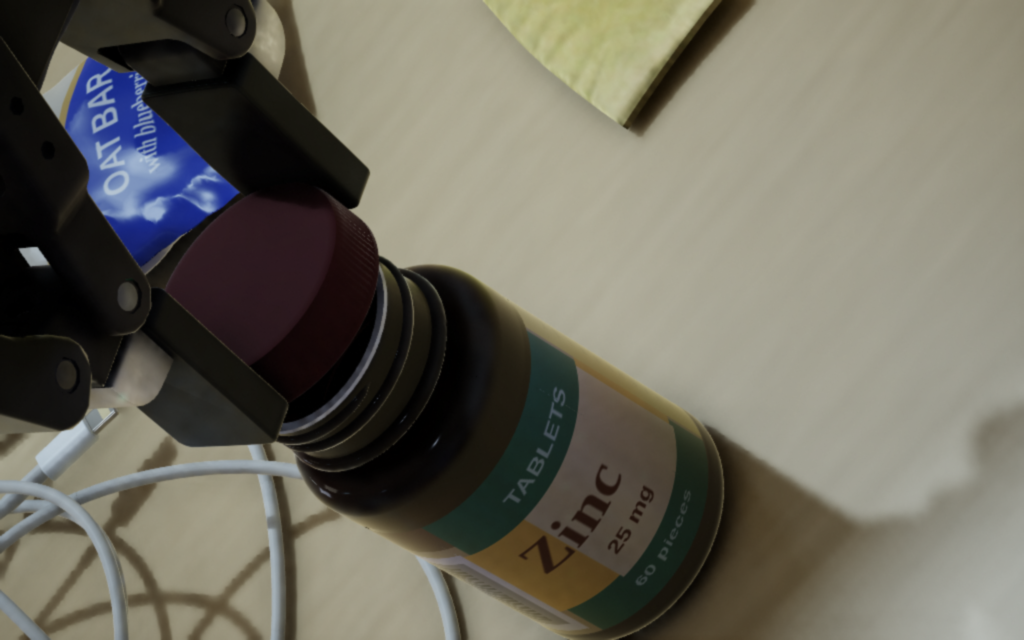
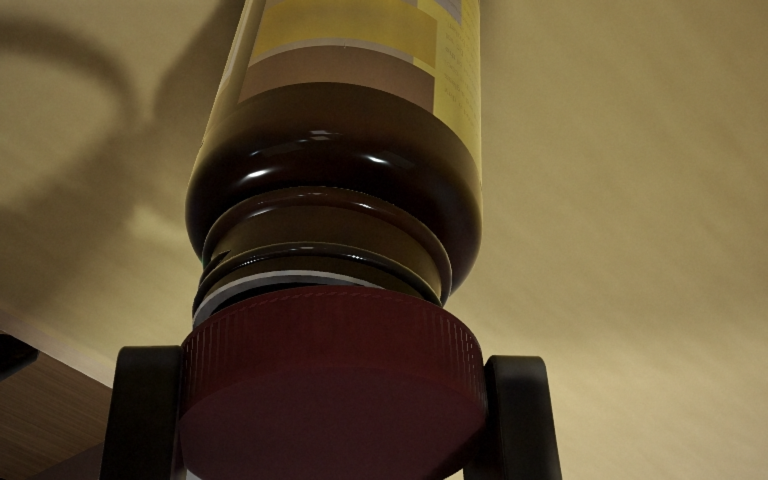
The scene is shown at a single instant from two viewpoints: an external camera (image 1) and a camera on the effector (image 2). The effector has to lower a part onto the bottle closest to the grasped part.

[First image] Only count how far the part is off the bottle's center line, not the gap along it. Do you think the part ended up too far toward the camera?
No
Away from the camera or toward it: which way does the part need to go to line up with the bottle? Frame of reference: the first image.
toward
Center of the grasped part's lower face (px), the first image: (284, 314)
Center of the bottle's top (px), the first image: (307, 336)
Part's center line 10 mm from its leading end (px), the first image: (246, 283)
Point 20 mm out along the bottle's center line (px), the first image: (224, 287)
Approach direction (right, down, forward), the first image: [0.65, 0.41, 0.64]
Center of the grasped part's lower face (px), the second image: (330, 372)
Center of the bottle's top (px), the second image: (316, 352)
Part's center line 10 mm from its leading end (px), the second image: (331, 441)
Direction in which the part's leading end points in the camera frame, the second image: [-0.06, -0.78, 0.62]
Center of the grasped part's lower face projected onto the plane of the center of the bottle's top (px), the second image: (333, 346)
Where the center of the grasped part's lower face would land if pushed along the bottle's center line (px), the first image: (302, 325)
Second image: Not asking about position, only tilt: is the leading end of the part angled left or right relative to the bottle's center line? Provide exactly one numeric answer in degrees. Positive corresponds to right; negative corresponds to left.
-7
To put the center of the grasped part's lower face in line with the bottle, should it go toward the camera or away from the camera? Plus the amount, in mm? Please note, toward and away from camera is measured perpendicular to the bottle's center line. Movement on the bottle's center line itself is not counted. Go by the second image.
Away, 2.1 mm
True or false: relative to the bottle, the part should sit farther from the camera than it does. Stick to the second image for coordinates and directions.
True
